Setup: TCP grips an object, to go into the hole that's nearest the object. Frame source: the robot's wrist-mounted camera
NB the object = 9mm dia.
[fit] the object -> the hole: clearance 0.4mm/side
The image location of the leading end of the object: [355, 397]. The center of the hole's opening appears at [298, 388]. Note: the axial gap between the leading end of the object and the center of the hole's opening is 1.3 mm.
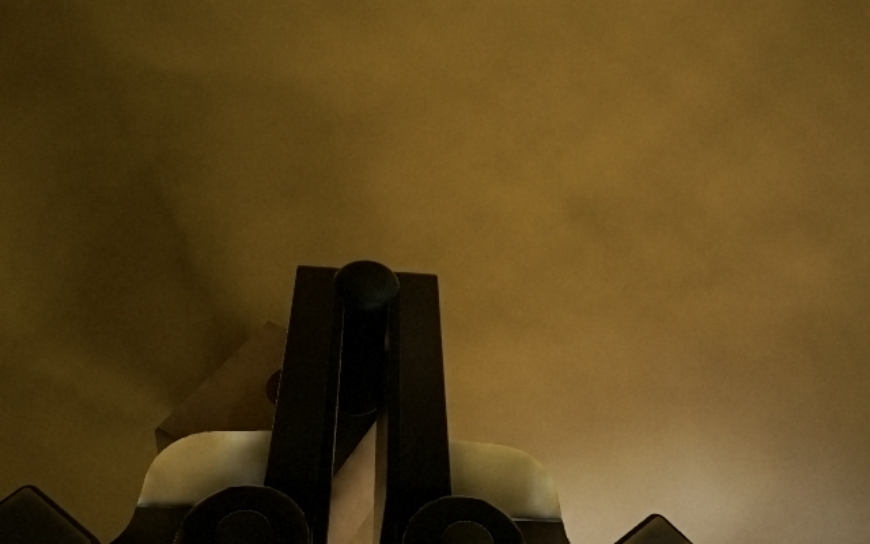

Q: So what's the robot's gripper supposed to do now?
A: Swing the object's rear end 3° away from the viewer, pivoting on its leading end. Shift the object 8.7 mm to the left and 2.6 mm away from the viewer. Then push it straight in.
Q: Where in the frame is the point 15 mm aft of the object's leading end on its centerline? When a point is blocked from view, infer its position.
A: [362, 327]
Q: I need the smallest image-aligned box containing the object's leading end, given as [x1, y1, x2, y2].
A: [326, 375, 384, 420]
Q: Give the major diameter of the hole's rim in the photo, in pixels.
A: 65
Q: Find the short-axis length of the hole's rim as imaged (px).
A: 47
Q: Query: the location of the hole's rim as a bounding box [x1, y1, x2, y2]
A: [265, 365, 330, 412]
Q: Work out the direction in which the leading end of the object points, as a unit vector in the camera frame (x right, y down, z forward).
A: [-0.13, 0.75, 0.65]
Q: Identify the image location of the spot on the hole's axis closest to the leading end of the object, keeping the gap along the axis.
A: [298, 382]
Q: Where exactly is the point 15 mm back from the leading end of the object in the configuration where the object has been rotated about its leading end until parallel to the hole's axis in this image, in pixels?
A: [362, 324]
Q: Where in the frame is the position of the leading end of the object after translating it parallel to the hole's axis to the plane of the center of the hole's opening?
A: [354, 403]
